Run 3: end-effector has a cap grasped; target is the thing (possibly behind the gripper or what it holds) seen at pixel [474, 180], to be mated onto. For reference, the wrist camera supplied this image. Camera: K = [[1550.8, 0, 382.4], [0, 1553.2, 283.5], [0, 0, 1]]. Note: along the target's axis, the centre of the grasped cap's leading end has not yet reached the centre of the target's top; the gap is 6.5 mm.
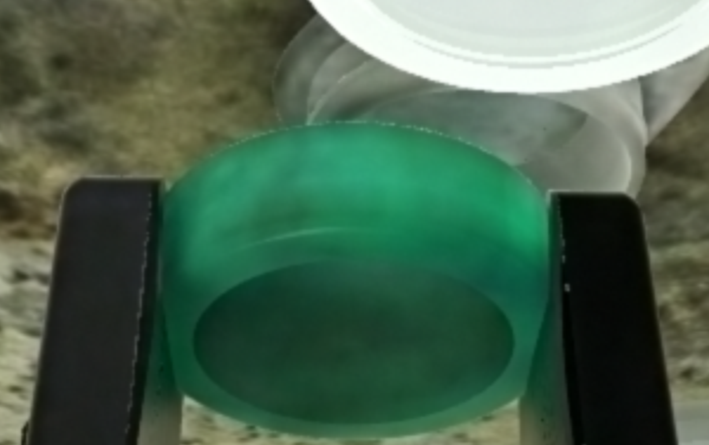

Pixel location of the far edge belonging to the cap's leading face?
(359, 349)
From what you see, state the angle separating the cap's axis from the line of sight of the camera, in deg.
56°
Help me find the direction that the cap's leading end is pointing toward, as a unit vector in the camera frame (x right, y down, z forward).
[-0.01, -0.84, 0.55]
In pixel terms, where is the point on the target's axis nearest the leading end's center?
(474, 253)
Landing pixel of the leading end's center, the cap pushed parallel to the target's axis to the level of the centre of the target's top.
(356, 173)
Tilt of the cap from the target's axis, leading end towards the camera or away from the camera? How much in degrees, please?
Away, 6°
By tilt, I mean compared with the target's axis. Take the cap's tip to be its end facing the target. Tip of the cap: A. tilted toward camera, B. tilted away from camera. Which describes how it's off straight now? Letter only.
B
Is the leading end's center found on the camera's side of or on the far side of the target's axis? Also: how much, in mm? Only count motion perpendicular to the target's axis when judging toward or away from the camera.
Camera's side, 0.8 mm
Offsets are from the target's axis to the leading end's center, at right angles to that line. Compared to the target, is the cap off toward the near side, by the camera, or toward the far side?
Toward the near side, 0.8 mm.
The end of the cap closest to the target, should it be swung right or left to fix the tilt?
It should be swung right.
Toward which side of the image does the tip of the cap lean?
Left
